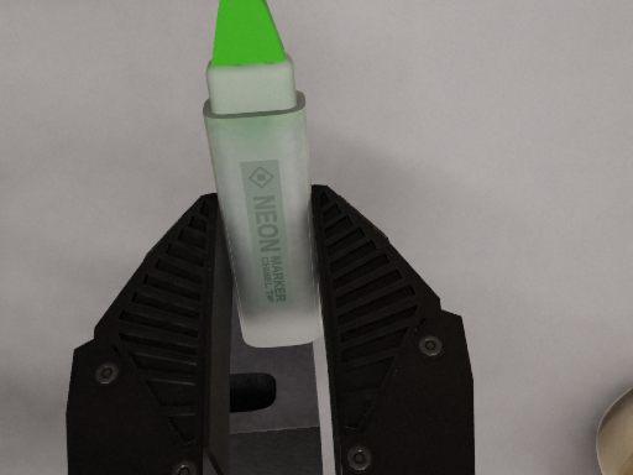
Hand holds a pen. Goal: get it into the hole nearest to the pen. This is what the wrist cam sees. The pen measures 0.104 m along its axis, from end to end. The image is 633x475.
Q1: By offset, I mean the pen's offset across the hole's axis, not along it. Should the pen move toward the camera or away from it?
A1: away
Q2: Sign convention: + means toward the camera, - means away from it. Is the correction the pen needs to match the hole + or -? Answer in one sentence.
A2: The correction is -.
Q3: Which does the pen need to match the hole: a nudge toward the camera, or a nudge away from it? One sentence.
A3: It needs a nudge away from the camera.
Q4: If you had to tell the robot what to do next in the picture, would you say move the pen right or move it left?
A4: I'd say move it left.
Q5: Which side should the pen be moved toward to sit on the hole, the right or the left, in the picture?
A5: left
